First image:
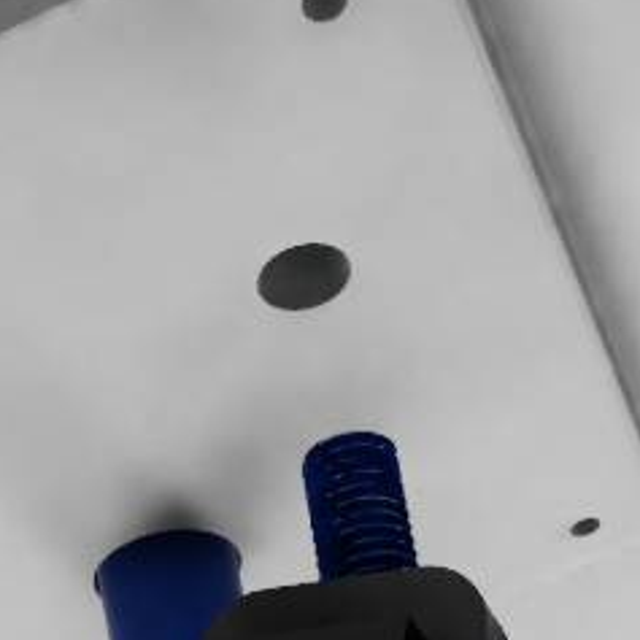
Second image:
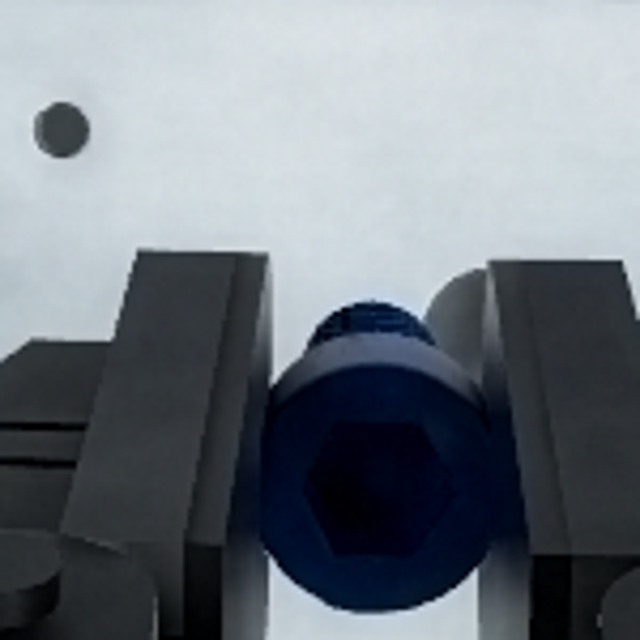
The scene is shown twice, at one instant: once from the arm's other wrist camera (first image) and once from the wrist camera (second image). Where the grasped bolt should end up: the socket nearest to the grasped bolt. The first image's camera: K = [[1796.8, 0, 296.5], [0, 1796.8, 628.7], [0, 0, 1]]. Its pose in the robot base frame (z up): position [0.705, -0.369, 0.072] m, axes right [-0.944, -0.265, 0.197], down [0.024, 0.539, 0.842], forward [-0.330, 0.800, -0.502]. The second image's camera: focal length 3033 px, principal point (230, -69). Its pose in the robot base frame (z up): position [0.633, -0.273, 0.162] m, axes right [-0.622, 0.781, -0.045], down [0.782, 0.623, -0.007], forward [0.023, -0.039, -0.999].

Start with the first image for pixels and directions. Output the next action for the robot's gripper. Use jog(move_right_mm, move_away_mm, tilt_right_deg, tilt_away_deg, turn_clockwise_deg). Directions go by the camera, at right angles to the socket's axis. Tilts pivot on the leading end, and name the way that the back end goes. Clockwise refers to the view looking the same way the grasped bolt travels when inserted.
jog(0.3, 8.0, 4, -1, 0)
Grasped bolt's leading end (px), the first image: (348, 455)
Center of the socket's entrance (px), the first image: (304, 278)
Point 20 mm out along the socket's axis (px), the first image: (349, 445)
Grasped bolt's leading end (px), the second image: (370, 368)
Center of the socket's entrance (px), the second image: (488, 336)
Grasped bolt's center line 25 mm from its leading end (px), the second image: (376, 474)
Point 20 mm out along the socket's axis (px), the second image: (501, 378)
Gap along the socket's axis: 27 mm
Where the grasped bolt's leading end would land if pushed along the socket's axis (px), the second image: (370, 314)
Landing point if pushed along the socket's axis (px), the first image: (286, 222)
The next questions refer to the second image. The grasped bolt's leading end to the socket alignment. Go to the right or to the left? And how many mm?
Right, 8 mm
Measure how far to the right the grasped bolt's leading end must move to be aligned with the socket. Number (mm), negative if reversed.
8
